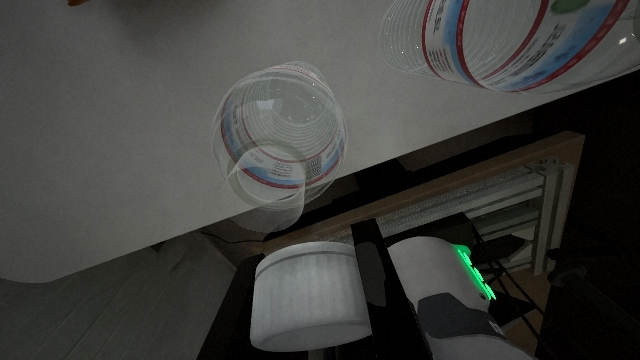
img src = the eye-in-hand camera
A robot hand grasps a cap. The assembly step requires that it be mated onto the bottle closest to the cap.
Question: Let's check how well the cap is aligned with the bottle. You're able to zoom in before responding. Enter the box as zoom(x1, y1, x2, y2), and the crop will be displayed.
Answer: zoom(150, 20, 490, 360)
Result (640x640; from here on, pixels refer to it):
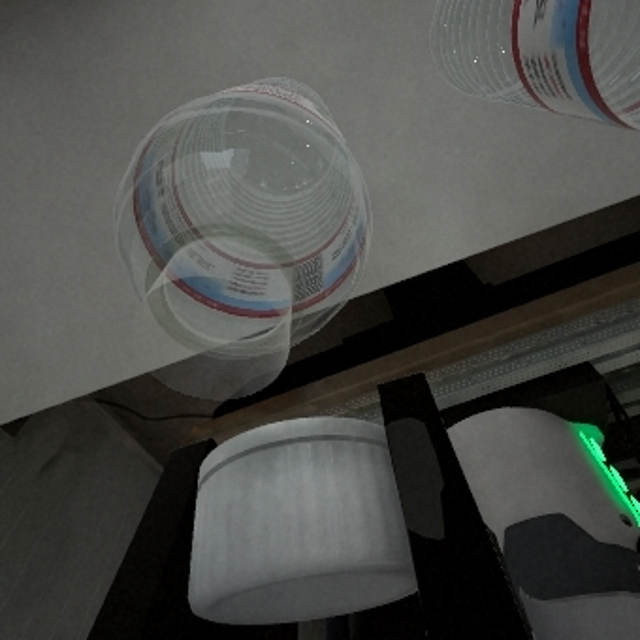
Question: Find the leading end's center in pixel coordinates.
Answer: [306, 471]
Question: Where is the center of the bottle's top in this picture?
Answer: [226, 300]
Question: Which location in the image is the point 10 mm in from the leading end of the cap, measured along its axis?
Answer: [314, 555]
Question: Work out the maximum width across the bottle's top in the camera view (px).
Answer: 163
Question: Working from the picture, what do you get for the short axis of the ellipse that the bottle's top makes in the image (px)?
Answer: 133
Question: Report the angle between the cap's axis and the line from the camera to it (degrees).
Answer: 67
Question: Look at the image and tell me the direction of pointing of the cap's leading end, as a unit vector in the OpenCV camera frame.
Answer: [-0.12, -0.68, 0.73]
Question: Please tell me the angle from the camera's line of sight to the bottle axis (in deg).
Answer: 33
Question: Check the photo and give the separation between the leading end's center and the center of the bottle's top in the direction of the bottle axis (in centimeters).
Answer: 2.93
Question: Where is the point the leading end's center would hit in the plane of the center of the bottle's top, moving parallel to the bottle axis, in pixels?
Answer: [305, 341]
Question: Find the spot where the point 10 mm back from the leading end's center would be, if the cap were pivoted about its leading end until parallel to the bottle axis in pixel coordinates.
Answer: [306, 549]
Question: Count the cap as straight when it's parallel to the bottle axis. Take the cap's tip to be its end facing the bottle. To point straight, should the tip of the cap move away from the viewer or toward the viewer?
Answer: away
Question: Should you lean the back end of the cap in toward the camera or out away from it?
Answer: toward
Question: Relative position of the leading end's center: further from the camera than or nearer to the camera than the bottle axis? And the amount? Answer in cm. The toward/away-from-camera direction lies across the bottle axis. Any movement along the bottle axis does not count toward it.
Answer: 0.72 cm further
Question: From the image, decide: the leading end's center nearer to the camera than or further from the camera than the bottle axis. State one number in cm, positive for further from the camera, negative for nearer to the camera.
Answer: 0.72
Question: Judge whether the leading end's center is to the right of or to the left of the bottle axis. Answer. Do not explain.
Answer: Right
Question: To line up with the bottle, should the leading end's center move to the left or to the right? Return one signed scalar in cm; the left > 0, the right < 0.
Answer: 1.62
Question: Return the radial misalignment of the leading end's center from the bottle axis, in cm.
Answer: 1.77
